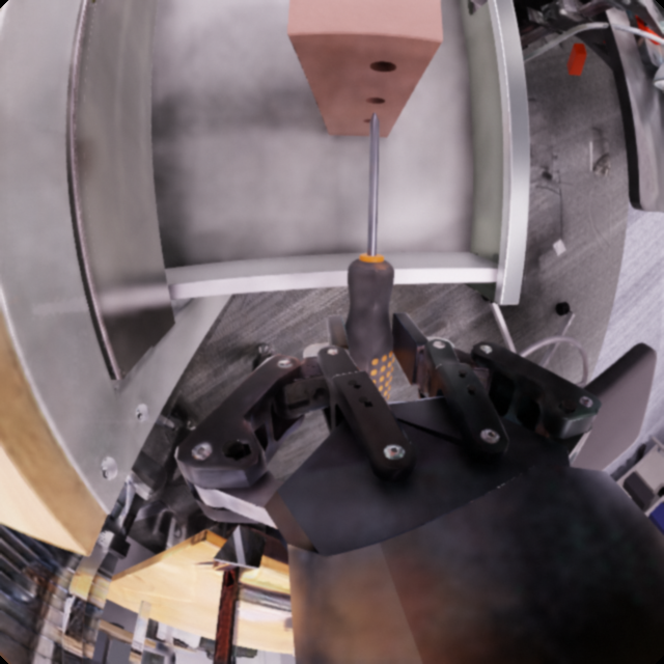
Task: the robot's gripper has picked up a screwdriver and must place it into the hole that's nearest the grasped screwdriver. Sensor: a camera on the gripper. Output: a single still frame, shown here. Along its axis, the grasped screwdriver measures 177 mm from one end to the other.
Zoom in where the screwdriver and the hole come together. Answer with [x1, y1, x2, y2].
[320, 70, 430, 180]
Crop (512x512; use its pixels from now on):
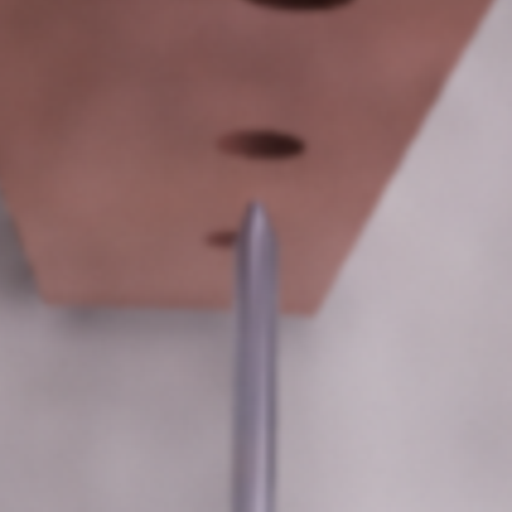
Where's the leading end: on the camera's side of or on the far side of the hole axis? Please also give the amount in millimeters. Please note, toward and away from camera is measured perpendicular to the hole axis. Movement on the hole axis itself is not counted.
Camera's side, 2.9 mm
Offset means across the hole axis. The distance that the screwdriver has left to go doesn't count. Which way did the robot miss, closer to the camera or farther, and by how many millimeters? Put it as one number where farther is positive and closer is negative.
-2.9 mm
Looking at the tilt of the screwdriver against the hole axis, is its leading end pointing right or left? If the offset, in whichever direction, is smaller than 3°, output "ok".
ok
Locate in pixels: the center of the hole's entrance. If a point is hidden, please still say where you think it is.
(260, 145)
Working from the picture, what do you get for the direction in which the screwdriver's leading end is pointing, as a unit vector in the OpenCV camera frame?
[0.01, -0.91, -0.41]
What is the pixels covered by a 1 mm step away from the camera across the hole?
2.8
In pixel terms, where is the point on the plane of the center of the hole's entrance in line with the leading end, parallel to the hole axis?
(257, 136)
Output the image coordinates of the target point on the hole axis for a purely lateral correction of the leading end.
(259, 211)
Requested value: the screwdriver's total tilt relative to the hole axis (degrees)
1°
